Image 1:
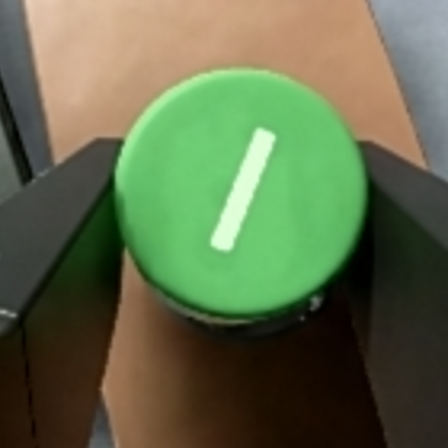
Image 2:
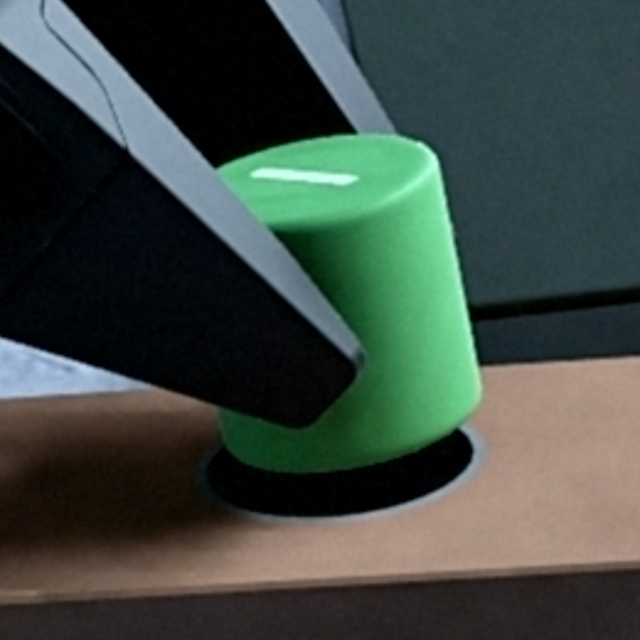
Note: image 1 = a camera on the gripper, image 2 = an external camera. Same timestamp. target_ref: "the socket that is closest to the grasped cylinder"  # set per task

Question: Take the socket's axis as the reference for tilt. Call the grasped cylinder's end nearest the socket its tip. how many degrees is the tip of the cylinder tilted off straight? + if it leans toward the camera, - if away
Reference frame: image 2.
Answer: +2°

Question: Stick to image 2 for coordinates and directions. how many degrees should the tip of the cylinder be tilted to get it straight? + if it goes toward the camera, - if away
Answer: -2°

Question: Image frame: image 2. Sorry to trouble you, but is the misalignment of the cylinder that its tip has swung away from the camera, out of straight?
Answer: No

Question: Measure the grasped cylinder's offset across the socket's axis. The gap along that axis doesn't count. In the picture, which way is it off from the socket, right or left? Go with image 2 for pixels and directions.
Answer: right

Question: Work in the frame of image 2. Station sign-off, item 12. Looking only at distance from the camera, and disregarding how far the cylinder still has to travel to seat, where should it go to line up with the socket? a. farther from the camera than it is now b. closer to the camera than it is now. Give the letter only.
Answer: b

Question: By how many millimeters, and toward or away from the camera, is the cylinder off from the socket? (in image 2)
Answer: 2.3 mm away from the camera.

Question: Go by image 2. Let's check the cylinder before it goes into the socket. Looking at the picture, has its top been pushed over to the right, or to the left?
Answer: Left

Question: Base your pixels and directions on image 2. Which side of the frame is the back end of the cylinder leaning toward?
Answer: Left

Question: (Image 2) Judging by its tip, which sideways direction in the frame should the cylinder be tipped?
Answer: Left
